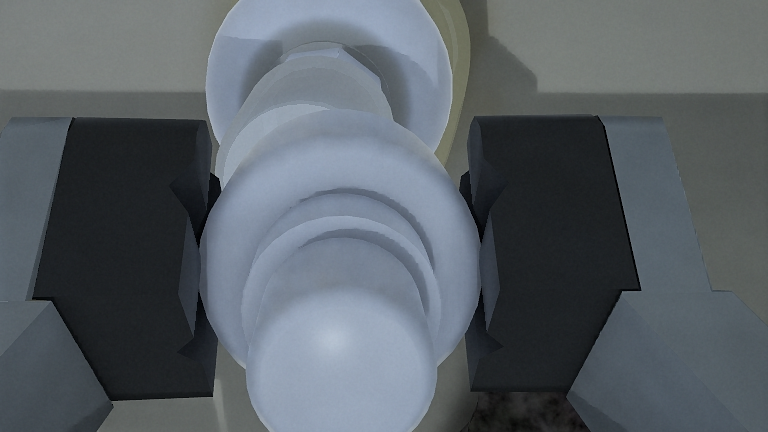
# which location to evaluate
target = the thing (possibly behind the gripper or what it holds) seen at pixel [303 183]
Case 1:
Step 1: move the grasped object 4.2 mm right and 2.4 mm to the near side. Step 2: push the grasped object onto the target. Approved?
No. That move goes the wrong way. Swing the grasped object's rear end 5 deg to the far side, pivoting on its leading end. Shift the grasped object 4.2 mm left and 2.4 mm to the near side. Then push it straight on.
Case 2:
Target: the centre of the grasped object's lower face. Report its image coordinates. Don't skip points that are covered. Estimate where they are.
(341, 227)
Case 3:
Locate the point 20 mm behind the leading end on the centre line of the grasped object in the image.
(341, 298)
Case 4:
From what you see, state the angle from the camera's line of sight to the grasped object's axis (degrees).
14 deg
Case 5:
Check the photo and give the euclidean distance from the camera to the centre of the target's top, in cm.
8.3 cm
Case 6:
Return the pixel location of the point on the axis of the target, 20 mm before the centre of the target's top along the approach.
(282, 258)
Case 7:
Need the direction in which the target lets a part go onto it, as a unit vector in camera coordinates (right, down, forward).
[-0.01, -0.31, 0.95]
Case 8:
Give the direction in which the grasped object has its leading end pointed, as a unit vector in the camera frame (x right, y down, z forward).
[-0.05, -0.23, 0.97]
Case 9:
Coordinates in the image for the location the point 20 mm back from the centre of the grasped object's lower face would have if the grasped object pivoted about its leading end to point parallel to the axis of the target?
(330, 319)
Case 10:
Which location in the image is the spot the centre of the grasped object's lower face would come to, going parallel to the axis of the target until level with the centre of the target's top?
(342, 215)
